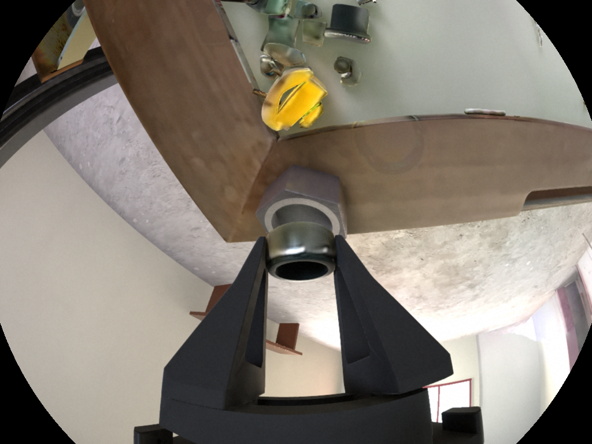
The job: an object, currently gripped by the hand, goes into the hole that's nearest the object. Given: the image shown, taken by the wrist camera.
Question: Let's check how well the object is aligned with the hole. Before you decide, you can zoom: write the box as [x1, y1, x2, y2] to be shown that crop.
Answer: [230, 140, 380, 290]
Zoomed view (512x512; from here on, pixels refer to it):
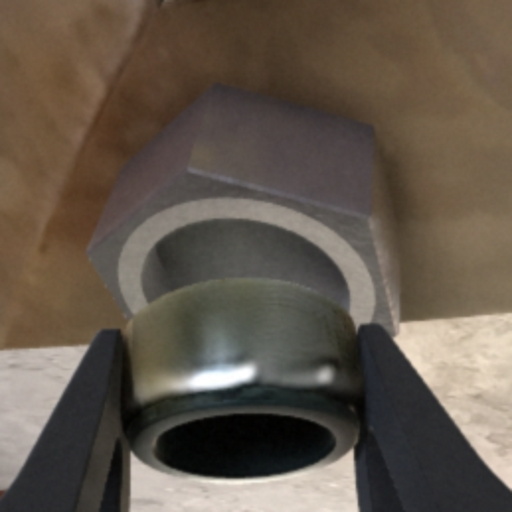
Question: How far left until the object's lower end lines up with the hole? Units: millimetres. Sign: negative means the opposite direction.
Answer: 0.6
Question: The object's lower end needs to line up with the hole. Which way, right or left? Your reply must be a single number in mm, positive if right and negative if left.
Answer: -0.6
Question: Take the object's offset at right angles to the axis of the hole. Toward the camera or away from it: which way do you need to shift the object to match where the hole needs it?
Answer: Away
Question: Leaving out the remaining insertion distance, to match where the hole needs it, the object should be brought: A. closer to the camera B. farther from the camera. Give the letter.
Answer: B
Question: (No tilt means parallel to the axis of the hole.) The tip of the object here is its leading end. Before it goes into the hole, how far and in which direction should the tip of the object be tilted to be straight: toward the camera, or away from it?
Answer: 7° away from the camera
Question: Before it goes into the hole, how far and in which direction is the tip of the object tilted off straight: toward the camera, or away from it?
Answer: 7° toward the camera
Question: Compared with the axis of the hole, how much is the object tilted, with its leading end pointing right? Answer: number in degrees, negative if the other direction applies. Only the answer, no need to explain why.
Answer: -12
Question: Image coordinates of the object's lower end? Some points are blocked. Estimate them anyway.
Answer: (239, 339)
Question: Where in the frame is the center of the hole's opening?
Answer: (244, 296)
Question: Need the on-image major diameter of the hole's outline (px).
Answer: 211
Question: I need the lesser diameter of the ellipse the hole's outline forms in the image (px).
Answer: 139
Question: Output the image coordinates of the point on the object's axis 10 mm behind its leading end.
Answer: (242, 398)
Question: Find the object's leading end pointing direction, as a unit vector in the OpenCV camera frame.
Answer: [-0.03, -0.83, 0.56]
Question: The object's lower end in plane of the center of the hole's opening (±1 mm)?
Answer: no
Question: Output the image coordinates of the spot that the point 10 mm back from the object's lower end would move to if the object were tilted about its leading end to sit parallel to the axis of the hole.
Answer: (228, 393)
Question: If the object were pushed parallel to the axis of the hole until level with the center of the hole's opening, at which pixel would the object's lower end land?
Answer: (255, 256)
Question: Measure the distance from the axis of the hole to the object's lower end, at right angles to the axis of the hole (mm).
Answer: 10.8
